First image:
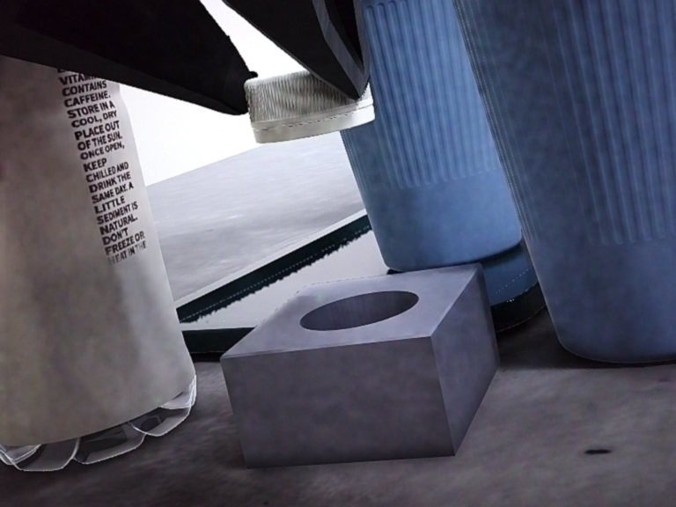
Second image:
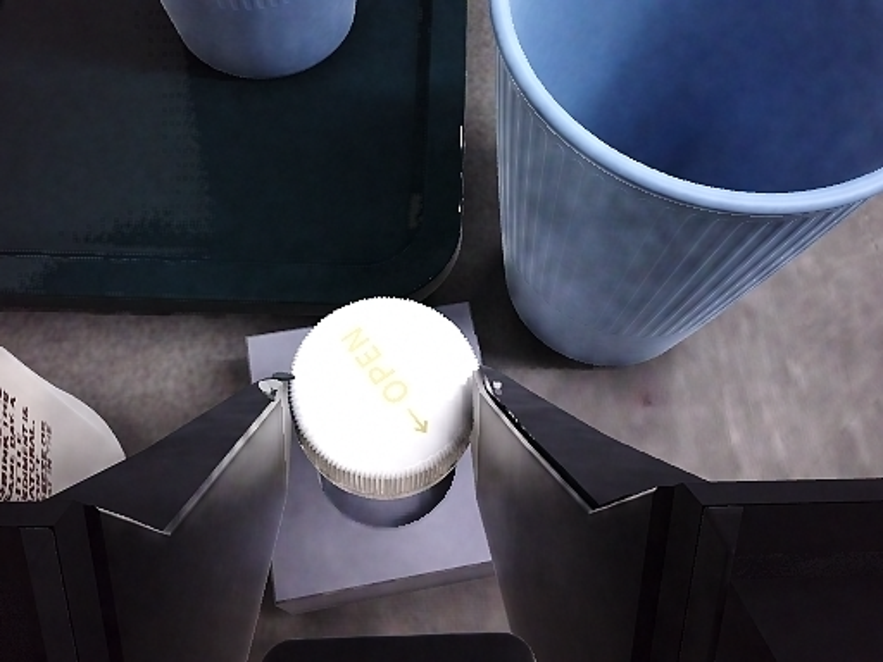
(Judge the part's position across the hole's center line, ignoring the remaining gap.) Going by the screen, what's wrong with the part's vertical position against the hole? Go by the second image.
It's low

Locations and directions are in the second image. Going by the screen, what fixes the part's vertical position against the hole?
Bring it higher

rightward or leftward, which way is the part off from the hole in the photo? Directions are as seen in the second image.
rightward

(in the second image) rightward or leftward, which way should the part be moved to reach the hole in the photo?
leftward

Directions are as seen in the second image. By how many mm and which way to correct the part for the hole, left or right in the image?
1.4 mm left
